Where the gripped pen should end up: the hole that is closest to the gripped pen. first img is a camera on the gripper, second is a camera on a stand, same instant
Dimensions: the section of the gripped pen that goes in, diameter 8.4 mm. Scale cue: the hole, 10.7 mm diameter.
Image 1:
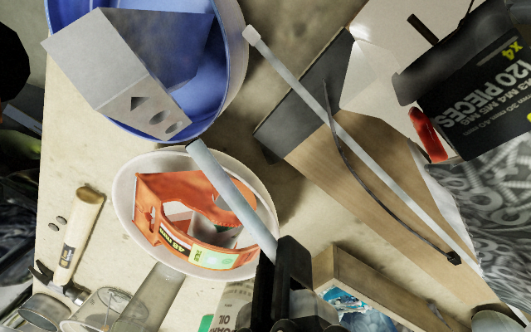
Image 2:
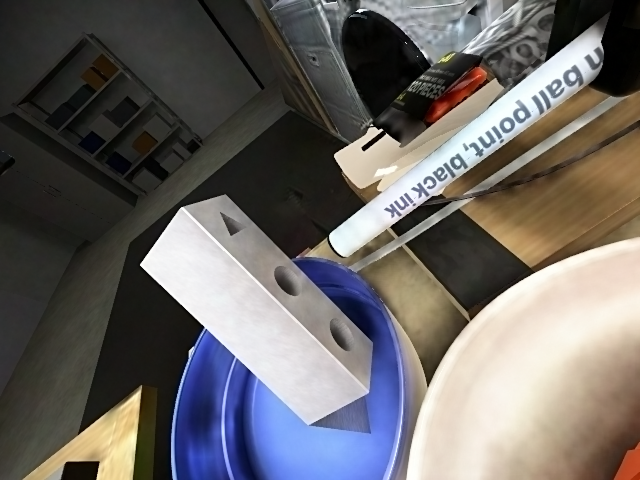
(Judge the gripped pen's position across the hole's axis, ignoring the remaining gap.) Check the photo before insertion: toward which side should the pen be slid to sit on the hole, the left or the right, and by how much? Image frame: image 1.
The left, 4 mm
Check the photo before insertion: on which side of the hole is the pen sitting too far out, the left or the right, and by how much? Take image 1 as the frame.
The right, 4 mm
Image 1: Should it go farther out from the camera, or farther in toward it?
Farther in toward the camera, 2 mm.
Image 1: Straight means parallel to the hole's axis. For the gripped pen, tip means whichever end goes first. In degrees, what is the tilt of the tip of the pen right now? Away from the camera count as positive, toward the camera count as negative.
-4°
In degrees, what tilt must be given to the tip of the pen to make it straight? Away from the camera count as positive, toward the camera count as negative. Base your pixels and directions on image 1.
+4°
